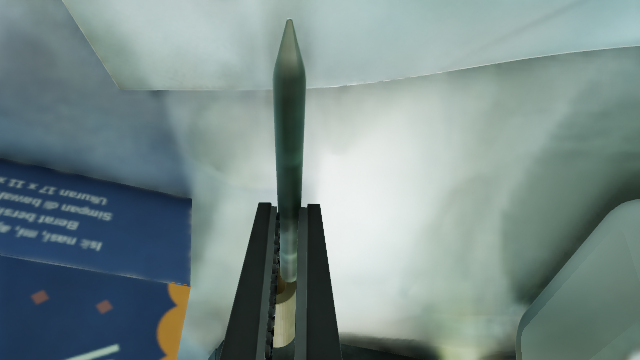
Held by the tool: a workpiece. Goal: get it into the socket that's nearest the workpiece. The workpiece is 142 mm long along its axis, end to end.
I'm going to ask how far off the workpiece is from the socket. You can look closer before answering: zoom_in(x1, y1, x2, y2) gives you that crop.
zoom_in(250, 240, 350, 340)
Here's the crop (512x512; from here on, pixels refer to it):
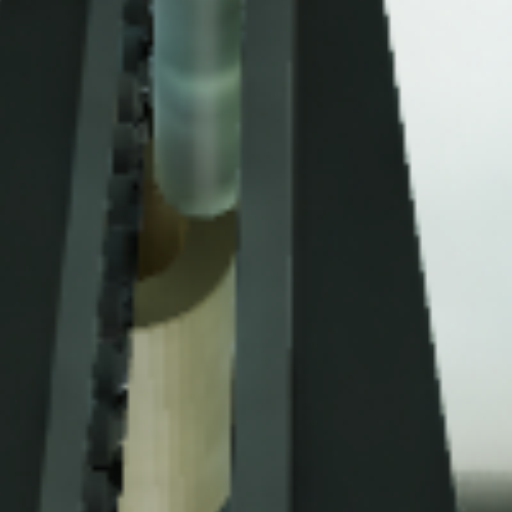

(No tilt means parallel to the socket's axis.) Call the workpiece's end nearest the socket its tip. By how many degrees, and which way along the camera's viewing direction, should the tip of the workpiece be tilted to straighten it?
9° toward the camera

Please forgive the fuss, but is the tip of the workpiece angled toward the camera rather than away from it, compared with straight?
No

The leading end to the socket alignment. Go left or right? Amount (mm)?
Left, 7 mm

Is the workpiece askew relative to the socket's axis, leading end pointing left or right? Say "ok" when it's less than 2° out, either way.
ok

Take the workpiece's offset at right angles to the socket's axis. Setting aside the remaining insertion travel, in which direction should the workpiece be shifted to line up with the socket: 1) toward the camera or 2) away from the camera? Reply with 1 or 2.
1

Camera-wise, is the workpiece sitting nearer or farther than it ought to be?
farther

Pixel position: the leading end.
(202, 178)

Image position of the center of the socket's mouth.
(128, 229)

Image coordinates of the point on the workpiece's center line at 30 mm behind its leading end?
(202, 36)

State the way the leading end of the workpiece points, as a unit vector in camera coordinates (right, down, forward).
[-0.06, 0.55, 0.84]

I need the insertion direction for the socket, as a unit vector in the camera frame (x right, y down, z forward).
[-0.04, 0.68, 0.74]

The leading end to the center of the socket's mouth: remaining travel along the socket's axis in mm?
1 mm

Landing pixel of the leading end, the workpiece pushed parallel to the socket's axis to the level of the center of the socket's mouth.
(202, 183)
